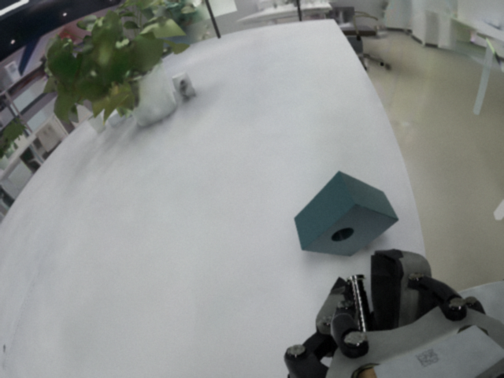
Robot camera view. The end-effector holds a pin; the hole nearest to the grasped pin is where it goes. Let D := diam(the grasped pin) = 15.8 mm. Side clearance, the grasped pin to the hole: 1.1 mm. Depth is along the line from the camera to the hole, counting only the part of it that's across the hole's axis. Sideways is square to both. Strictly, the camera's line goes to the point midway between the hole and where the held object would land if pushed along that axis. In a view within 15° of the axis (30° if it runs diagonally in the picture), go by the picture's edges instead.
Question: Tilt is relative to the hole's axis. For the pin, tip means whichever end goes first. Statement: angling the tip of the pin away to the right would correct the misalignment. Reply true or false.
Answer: false
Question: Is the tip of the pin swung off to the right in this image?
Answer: Yes.
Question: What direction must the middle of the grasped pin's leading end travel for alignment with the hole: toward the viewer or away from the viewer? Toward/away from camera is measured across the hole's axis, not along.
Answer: toward
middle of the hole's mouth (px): (342, 234)
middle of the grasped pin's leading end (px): (354, 278)
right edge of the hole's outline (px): (353, 230)
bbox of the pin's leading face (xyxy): [343, 274, 365, 282]
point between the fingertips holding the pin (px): (354, 286)
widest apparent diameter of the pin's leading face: 22 px
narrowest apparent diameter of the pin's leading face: 7 px
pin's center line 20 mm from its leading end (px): (359, 305)
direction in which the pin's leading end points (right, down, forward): [0.01, -0.72, 0.69]
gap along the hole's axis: 33.0 mm
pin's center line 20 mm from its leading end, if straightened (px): (362, 304)
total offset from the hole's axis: 7.6 mm
